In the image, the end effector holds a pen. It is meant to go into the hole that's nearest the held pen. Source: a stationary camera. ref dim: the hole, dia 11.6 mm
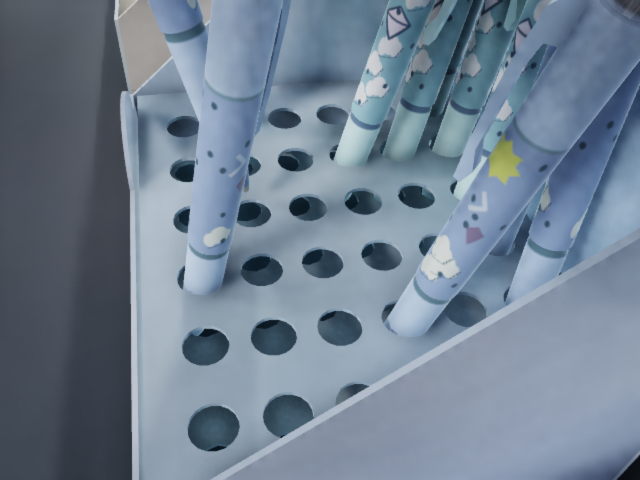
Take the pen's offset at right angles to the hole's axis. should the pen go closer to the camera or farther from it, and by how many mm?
closer to the camera, 4 mm

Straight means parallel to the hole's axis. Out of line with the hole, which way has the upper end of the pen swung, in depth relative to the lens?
Away from the lens

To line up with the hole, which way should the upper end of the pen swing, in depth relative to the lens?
Toward the lens

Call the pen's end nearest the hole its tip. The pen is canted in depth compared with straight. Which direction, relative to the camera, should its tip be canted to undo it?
Away from the camera

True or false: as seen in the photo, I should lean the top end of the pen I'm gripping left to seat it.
False

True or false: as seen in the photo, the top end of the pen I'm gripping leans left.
True

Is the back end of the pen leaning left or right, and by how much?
Left, 15°

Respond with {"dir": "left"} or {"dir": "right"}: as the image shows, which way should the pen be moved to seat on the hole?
{"dir": "right"}

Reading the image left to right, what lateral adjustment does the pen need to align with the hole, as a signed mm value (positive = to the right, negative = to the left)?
+1 mm
